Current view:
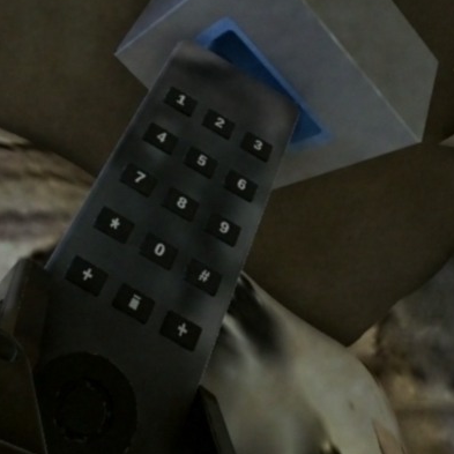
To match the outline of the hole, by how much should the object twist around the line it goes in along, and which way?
Clockwise, 19°.
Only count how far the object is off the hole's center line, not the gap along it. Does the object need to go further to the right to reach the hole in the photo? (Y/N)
Y
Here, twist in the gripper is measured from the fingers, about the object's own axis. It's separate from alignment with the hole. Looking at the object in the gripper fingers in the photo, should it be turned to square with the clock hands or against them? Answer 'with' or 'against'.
with
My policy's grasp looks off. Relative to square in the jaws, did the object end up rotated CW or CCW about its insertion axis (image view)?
CCW
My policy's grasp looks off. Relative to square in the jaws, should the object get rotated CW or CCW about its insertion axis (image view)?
CW
